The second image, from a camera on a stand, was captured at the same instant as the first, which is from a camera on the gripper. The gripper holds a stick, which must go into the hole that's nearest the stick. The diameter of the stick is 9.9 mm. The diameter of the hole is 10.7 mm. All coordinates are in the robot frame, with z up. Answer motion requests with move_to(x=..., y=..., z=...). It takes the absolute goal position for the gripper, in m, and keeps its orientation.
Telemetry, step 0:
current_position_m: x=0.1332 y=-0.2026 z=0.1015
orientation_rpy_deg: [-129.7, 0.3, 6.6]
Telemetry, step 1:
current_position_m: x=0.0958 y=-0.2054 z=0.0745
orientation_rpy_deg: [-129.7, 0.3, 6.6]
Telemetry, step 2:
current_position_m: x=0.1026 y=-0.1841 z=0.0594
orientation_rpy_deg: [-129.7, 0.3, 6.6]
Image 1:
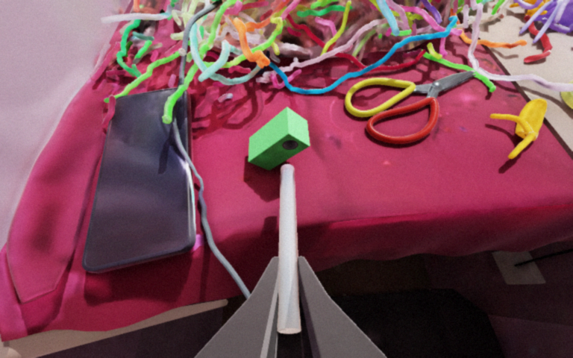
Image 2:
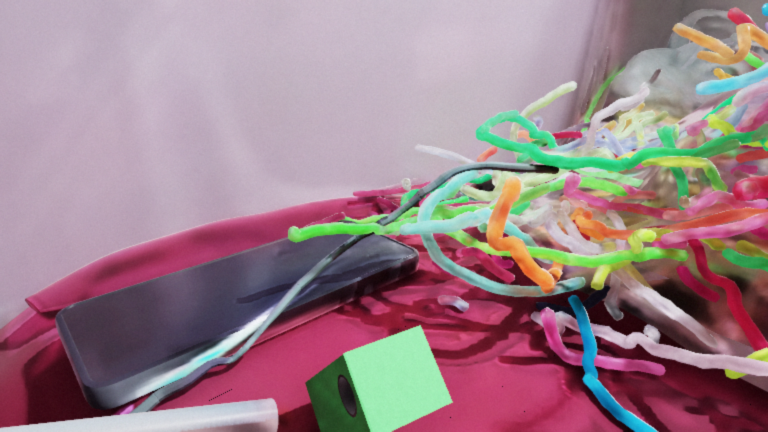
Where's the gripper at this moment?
x=0.1026 y=-0.1841 z=0.0594
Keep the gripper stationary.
move_to(x=0.1026, y=-0.1841, z=0.0594)
